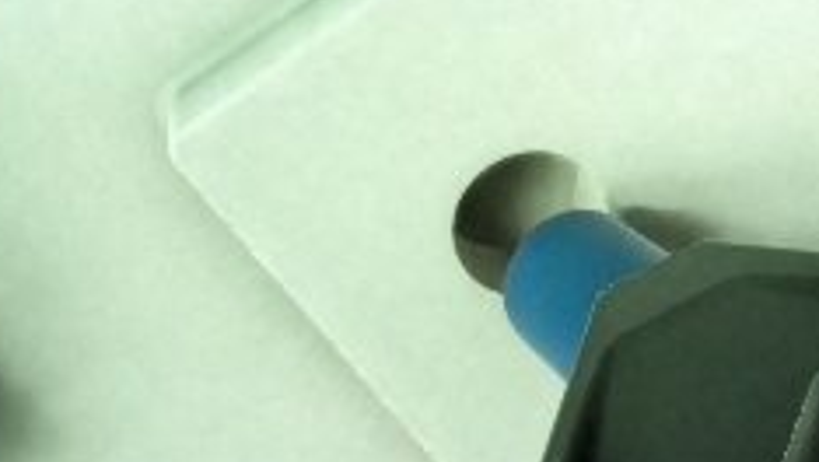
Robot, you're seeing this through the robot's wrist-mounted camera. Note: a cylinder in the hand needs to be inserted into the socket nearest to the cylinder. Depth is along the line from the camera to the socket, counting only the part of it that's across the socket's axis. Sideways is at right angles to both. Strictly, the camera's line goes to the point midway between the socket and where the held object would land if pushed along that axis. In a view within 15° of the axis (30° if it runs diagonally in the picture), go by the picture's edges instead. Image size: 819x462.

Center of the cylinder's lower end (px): [574, 282]
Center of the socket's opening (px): [531, 225]
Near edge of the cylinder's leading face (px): [539, 221]
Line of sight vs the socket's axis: 26°
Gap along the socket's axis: 9.1 mm
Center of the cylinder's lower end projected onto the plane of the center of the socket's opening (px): [554, 248]

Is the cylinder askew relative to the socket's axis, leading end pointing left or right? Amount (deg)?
Left, 9°

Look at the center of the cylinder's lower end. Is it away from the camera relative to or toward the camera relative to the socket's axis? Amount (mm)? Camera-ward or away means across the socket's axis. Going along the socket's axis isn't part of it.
Away, 3.8 mm

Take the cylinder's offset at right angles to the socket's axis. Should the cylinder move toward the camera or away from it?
toward
